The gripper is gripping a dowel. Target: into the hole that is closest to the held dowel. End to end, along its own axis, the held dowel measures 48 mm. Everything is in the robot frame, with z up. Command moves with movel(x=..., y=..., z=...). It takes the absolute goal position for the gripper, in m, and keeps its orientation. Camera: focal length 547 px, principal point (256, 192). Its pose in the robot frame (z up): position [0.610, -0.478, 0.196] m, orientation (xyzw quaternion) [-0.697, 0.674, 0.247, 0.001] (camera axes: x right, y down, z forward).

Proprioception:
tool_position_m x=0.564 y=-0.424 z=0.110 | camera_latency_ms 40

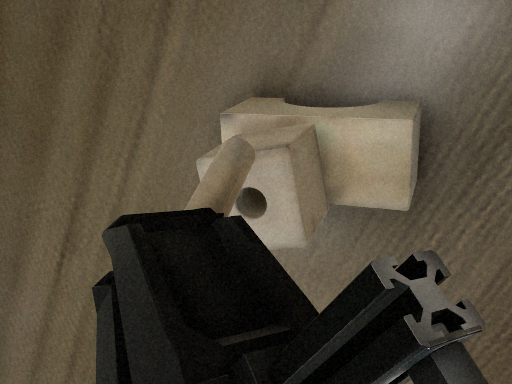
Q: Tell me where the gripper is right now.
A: x=0.564 y=-0.424 z=0.110

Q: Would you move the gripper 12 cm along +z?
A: movel(x=0.564, y=-0.424, z=0.230)

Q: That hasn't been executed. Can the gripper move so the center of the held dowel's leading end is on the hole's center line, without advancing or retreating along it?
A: movel(x=0.546, y=-0.423, z=0.110)

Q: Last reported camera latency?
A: 40 ms
